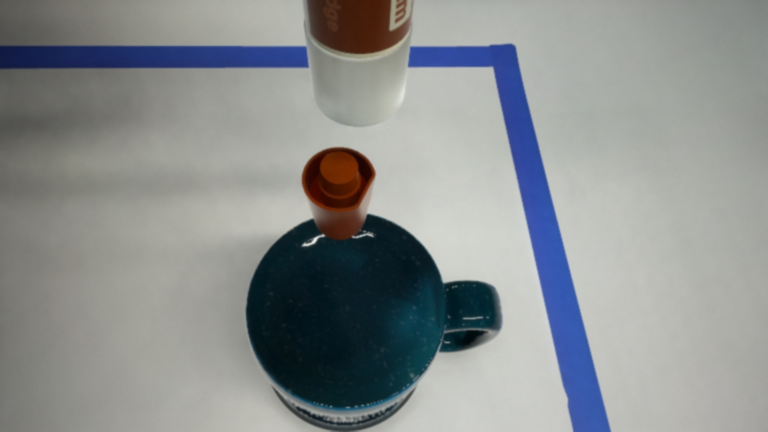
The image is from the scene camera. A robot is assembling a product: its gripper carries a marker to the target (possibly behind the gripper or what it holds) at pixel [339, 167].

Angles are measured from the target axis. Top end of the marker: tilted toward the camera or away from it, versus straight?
Away

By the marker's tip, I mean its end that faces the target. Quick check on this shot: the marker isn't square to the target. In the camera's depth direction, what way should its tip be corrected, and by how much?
Away from the camera, 3°

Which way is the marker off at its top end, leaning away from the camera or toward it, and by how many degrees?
Away from the camera, 3°

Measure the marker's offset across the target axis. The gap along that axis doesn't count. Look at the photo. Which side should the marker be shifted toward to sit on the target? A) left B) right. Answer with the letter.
A

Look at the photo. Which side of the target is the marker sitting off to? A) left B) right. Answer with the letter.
B

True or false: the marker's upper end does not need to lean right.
false

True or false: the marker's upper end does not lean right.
true

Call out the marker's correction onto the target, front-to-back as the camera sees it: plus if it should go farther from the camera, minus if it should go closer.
-1.4 mm
